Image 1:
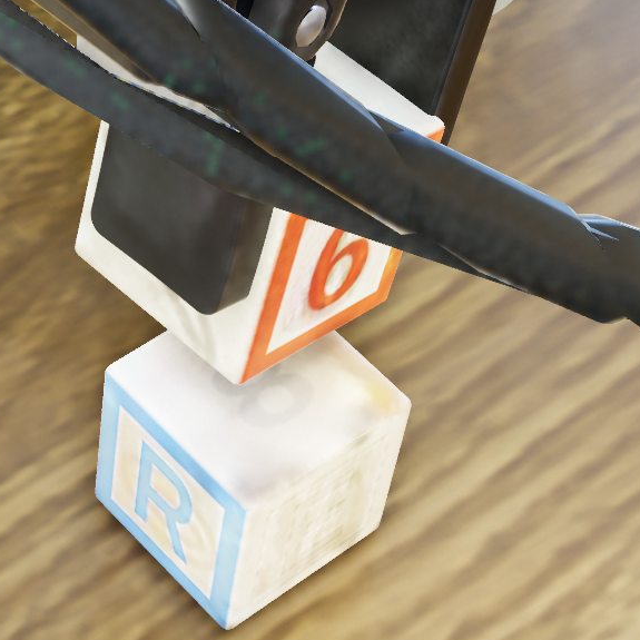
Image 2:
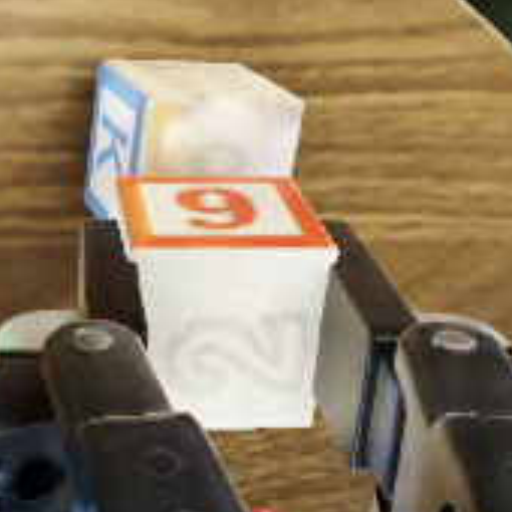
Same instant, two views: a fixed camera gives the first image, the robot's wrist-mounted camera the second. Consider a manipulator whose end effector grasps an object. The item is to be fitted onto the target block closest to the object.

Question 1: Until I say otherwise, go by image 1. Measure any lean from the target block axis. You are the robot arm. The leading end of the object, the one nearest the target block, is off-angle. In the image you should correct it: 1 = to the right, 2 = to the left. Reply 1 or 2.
1
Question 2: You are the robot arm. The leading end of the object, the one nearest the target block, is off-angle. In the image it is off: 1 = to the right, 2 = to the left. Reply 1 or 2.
2
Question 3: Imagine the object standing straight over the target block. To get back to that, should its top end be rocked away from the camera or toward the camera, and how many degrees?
Toward the camera, 9 degrees.
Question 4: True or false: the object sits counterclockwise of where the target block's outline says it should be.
True.
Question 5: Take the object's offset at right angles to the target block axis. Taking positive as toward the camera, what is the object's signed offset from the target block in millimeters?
-11.4 mm
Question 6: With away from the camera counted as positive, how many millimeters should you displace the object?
-11.4 mm
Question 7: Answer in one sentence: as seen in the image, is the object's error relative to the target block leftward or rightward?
Its error is leftward.
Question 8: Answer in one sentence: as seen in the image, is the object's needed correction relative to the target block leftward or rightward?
Its needed correction is rightward.
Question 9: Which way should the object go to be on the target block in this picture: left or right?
right
